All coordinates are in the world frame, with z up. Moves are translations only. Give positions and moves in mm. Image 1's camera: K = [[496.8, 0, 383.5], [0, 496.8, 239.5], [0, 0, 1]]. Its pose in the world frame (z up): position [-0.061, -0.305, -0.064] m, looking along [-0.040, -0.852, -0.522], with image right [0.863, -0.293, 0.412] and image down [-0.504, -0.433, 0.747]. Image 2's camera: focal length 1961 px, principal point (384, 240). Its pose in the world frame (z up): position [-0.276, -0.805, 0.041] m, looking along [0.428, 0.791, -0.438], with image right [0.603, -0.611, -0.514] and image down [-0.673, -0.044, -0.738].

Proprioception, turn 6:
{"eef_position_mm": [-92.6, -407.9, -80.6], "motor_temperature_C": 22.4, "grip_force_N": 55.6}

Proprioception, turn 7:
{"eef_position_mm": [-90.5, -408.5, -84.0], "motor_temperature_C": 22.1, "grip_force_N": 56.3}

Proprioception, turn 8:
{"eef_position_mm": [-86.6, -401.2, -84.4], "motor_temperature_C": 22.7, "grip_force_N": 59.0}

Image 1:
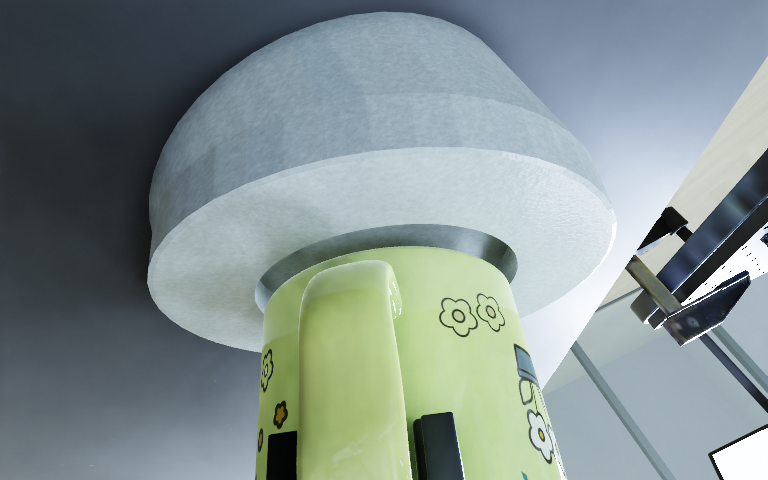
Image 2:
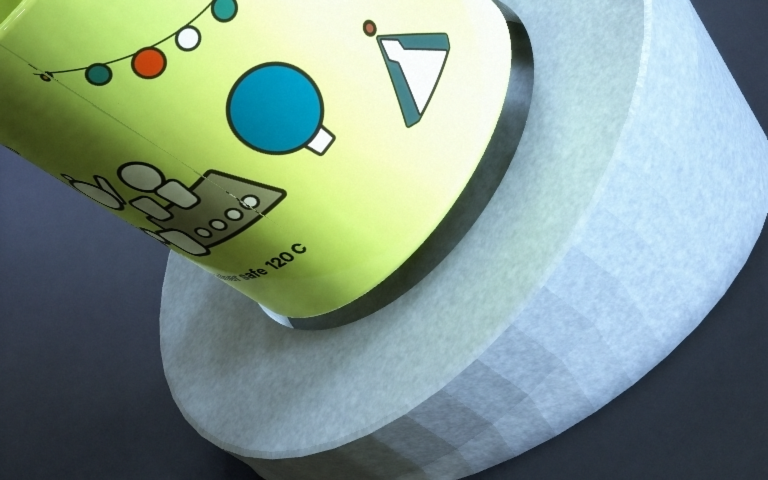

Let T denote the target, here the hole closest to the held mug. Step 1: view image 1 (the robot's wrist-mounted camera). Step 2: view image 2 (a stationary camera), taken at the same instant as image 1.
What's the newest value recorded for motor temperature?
22.7 C
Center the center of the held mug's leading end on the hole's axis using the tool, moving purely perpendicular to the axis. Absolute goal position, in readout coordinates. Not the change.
[-84.5, -395.7, -83.7]
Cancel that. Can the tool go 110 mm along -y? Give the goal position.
[-86.6, -511.2, -84.4]
